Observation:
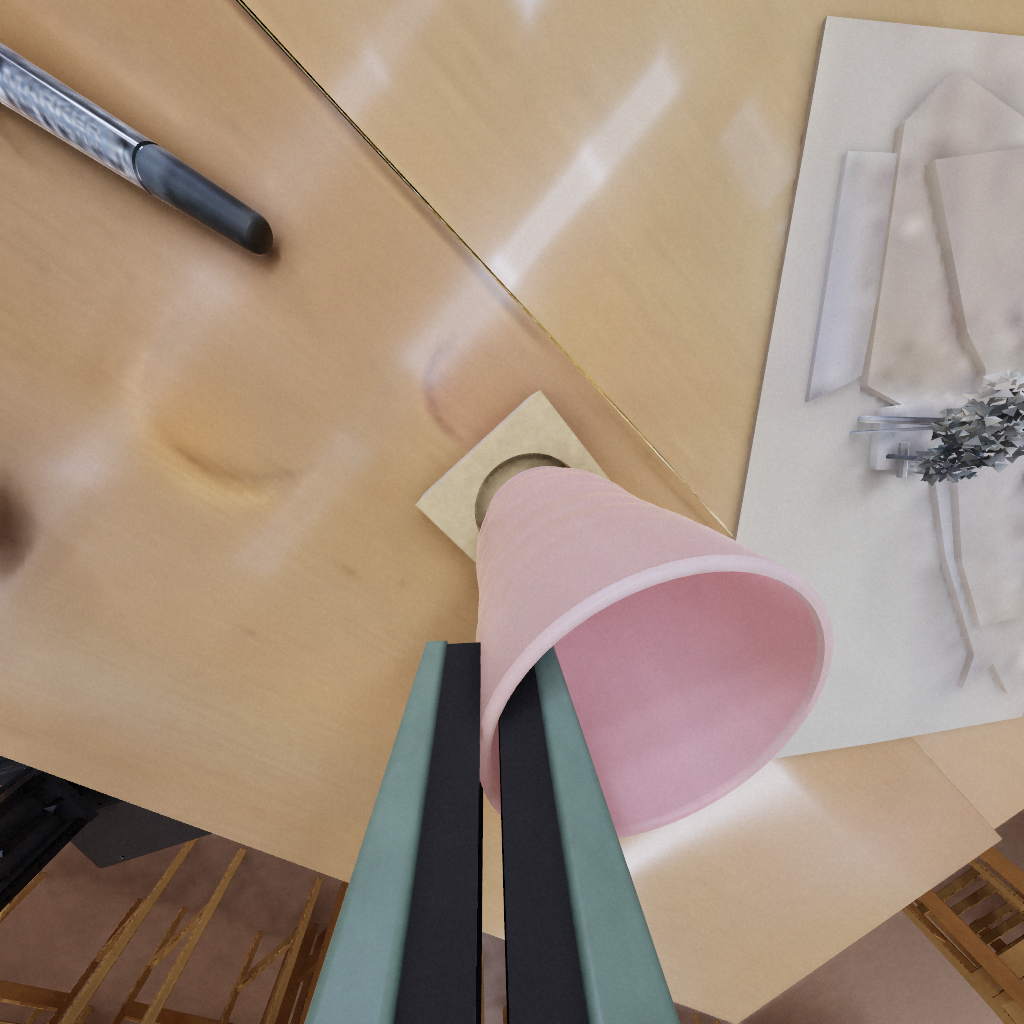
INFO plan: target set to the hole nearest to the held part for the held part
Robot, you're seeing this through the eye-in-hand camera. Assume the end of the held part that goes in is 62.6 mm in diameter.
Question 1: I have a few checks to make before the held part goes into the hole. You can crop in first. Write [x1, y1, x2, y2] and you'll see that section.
[290, 340, 750, 800]
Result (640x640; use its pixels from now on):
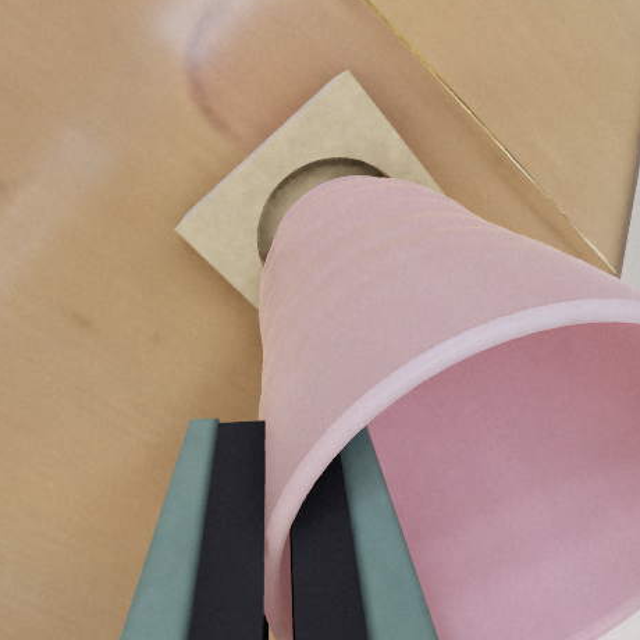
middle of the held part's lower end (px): [351, 255]
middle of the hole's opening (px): [336, 237]
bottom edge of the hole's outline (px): [335, 310]
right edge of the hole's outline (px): [413, 235]
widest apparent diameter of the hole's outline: 159 px
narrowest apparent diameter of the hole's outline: 150 px
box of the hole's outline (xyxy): [257, 157, 413, 310]
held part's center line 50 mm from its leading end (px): [405, 329]
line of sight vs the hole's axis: 18°
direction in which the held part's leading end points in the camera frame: [-0.19, -0.35, 0.92]
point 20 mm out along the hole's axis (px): [346, 252]
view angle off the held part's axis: 28°
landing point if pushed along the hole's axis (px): [342, 242]
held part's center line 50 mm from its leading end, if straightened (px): [392, 314]
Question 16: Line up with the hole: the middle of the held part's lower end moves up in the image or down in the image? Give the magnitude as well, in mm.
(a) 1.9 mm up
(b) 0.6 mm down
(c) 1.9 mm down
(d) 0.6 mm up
a
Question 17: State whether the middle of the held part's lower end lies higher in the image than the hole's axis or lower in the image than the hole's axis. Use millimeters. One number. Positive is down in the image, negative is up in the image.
1.9
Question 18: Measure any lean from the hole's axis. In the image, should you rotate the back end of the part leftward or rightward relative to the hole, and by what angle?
Leftward, 4°
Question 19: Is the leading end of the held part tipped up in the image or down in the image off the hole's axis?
up
